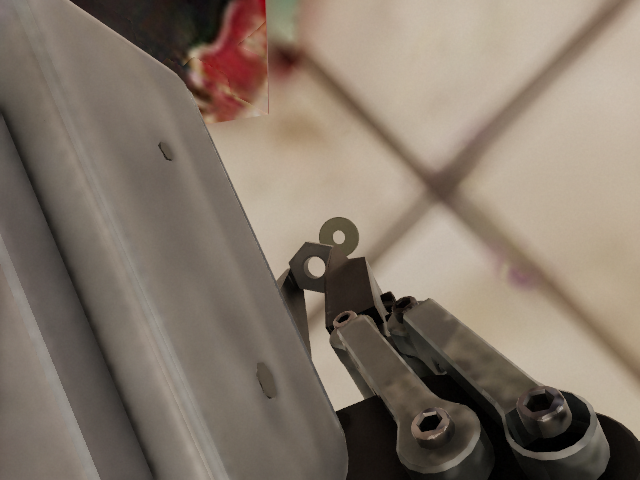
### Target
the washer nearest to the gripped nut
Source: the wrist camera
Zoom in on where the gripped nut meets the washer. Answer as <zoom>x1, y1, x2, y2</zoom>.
<zoom>230, 170, 380, 320</zoom>
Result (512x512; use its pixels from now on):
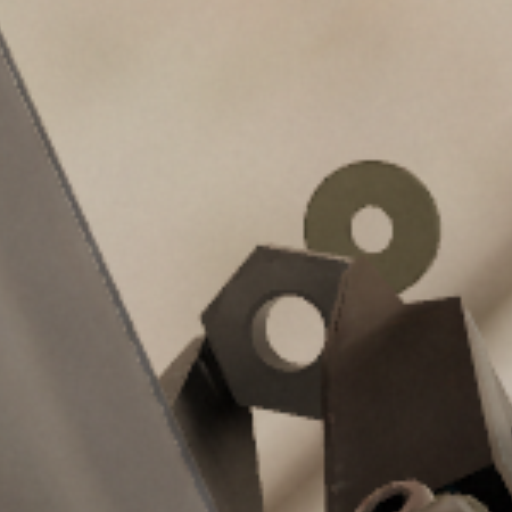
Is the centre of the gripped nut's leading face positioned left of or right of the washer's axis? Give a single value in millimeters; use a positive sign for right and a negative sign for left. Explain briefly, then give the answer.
Leading end at x=302, y=327, washer at x=369, y=230
Gap along the axis ≈ 34.0 mm
Pushed straight on, it lands at x=387, y=294
Its miss has a component of 18.4 px right
Scale that way ≈ 8.5 px/mm
Offset = 18.4 / 8.5 = 2.2 mm
Answer: 2.2
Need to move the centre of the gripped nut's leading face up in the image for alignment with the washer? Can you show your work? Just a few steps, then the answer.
Leading end at x=302, y=327, washer at x=369, y=230
Gap along the axis ≈ 34.0 mm
Pushed straight on, it lands at x=387, y=294
Its miss has a component of 64.3 px down in the image
Scale that way ≈ 8.74 px/mm
Offset = 64.3 / 8.74 = 7.4 mm
Answer: Yes
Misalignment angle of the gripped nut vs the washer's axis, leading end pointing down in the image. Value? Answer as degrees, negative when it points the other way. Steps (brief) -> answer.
Leading end at x=302, y=327
10 mm back along its center line: x=283, y=335
If it were straight, that would be at x=271, y=339
The difference has a component of 4.4 px up in the image
At about 10.88 px/mm, that's 4.4 / 10.88 = 0.4 mm
Its rear end leans asin(0.4 / 10) = 2° that way, so its leading end points down in the image
Answer: 2
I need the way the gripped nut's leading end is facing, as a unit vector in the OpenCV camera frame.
[0.17, -0.02, 0.98]
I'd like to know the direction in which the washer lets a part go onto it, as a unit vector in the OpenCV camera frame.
[0.28, -0.06, 0.96]
